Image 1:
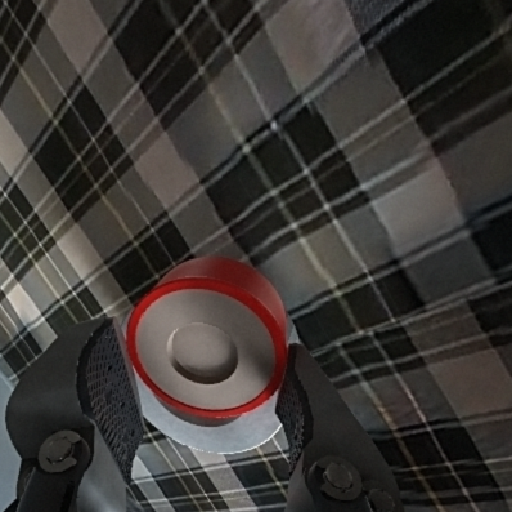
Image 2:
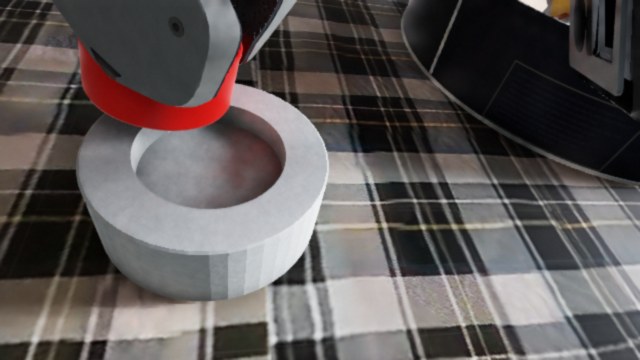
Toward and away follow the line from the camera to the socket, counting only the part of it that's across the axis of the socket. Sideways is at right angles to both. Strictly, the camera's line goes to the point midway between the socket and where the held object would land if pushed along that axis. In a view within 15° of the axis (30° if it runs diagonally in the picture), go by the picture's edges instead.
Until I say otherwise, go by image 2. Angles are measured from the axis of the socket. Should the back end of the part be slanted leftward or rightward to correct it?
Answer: It should be slanted leftward.
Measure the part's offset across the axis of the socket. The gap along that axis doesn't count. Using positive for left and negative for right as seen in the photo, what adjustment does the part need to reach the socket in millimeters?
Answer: -16 mm
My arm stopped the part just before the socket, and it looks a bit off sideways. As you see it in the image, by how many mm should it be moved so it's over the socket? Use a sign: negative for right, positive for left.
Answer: -16 mm
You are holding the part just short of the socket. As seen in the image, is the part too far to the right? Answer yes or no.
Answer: No
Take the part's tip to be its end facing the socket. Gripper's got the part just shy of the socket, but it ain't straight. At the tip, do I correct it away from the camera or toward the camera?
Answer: Away
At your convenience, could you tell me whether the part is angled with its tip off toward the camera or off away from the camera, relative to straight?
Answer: Toward
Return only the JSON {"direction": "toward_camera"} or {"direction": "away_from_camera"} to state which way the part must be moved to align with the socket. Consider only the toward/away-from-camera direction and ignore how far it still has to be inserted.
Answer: {"direction": "toward_camera"}
